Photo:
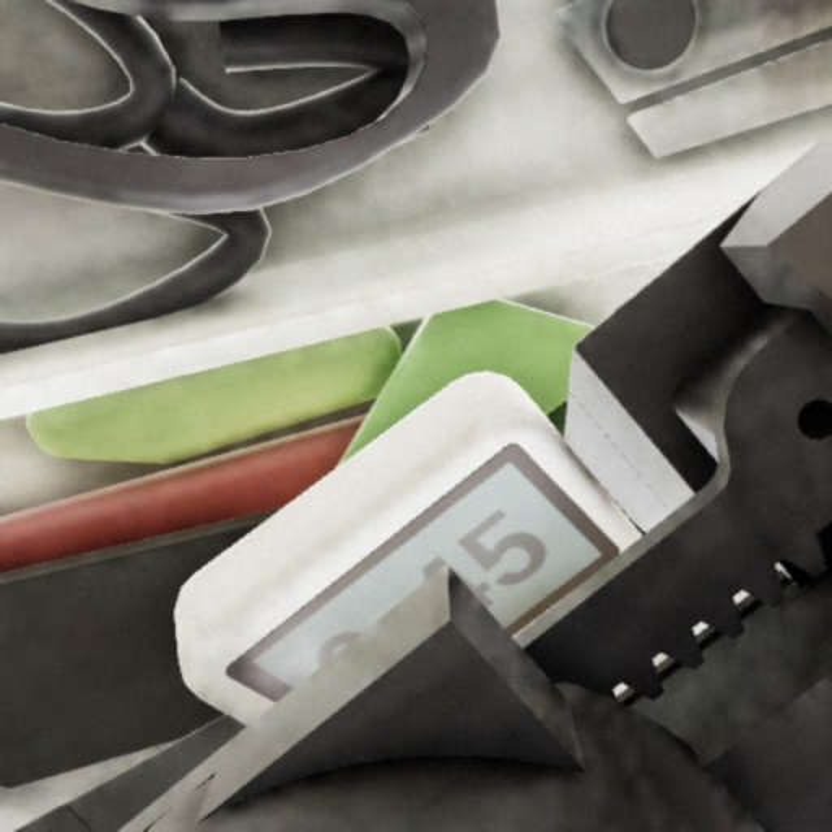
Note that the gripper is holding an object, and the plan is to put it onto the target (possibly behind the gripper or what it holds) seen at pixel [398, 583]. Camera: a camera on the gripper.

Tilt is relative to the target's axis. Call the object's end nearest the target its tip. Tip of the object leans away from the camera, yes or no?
No
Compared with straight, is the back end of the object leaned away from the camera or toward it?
Away from the camera
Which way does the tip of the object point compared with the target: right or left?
Left
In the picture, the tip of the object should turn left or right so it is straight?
right
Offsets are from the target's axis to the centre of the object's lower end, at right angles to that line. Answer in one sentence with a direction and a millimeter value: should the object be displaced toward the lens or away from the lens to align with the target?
It should be displaced 14.1 mm away from the lens.
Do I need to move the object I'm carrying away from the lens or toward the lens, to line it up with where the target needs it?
I need to move it away from the lens.
